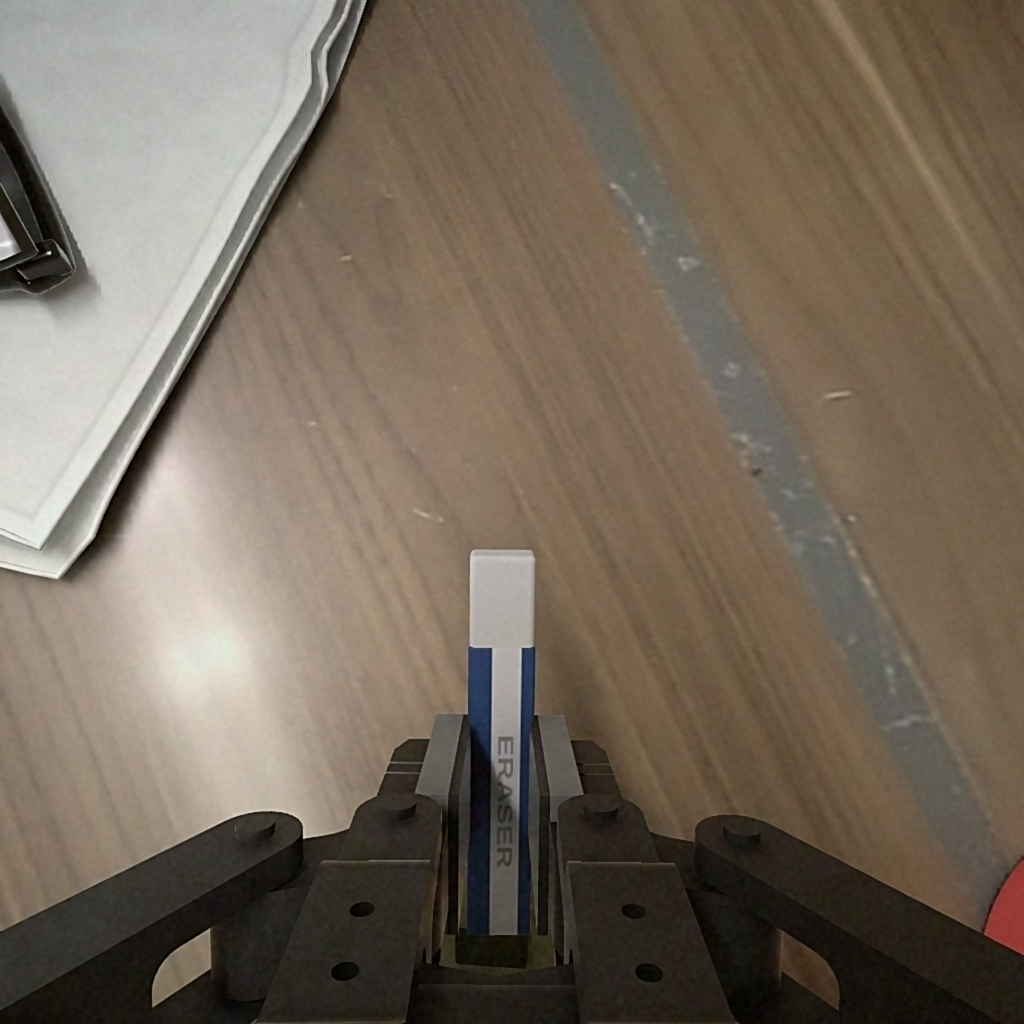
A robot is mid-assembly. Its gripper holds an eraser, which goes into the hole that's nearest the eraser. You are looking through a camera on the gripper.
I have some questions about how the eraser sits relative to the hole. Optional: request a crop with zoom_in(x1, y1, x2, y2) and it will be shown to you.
zoom_in(330, 664, 690, 1024)
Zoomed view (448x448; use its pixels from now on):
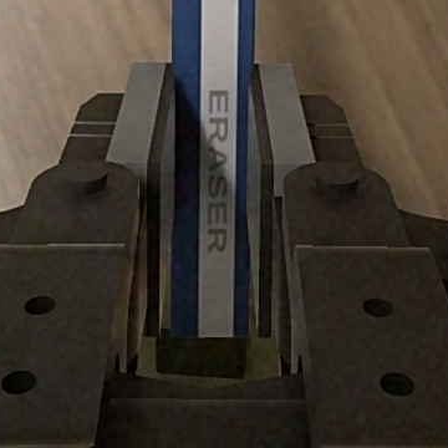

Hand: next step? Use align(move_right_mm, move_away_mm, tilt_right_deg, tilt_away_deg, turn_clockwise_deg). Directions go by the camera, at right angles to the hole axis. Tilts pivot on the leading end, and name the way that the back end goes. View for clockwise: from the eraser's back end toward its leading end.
align(-0.1, -1.9, 7, 1, -2)

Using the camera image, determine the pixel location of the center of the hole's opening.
(204, 353)

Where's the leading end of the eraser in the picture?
(209, 323)

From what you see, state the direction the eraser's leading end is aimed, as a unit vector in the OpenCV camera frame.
[-0.01, 0.99, 0.14]

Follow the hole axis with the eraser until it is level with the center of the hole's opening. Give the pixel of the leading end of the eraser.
(206, 345)
